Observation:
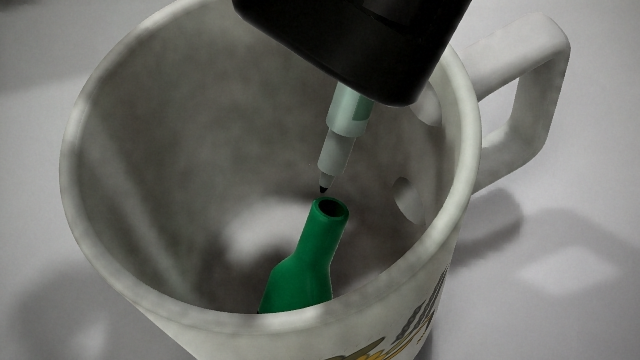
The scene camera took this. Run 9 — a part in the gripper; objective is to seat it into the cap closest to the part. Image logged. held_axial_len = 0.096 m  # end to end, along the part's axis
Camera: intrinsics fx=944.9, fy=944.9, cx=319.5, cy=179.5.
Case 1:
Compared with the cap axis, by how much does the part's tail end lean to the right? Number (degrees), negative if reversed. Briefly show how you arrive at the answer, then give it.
Leading end at (321, 193)
20 mm back along its center line: (343, 130)
If it were straight, that would be at (345, 129)
The difference has a component of 1.2 px to the left
At about 4.1 px/mm, that's 1.2 / 4.1 = 0.3 mm
Its tail end leans asin(0.3 / 20) = 1° that way, so its leading end points to the right
Answer: -1
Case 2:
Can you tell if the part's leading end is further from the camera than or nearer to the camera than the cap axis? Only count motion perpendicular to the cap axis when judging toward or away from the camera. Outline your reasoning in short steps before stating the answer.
Leading end at (321, 193), cap at (331, 208)
Gap along the axis ≈ 4.3 mm
Pushed straight in, it lands at (317, 205)
Its miss has a component of 2.9 px nearer to the camera
Scale that way ≈ 2.24 px/mm
Offset = 2.9 / 2.24 = 1.3 mm
Answer: Nearer
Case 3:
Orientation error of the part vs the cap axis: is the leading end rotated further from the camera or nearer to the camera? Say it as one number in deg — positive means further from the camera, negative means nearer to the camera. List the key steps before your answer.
Leading end at (321, 193)
20 mm back along its center line: (343, 130)
If it were straight, that would be at (345, 129)
The difference has a component of 0.8 px nearer to the camera
At about 2.1 px/mm, that's 0.8 / 2.1 = 0.4 mm
Its tail end leans asin(0.4 / 20) = 1° that way, so its leading end points further from the camera
Answer: 1
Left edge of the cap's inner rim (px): (318, 203)
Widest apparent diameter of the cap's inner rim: 28 px
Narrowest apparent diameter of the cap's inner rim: 16 px
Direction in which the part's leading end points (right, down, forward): [-0.26, 0.77, 0.57]
